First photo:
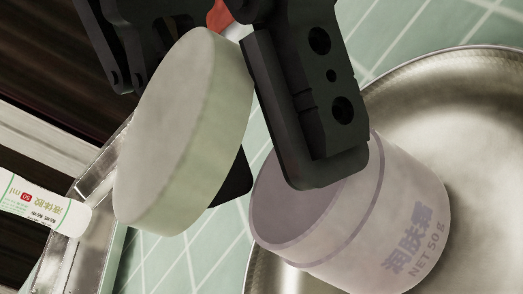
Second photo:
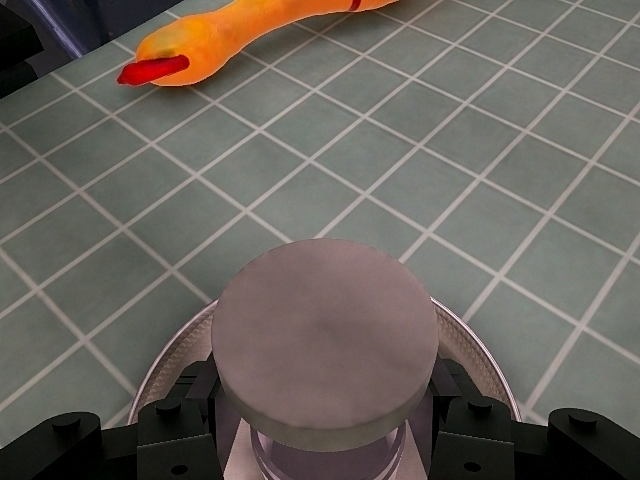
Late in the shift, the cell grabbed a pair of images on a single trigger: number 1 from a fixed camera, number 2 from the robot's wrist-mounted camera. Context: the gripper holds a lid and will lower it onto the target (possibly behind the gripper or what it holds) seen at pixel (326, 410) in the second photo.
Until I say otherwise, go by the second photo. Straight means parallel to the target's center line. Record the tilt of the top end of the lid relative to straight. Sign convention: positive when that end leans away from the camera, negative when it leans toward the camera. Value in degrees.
6°
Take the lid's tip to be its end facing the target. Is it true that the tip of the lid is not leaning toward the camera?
No
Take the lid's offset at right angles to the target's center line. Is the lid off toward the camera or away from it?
away
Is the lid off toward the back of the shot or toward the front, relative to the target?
Toward the back
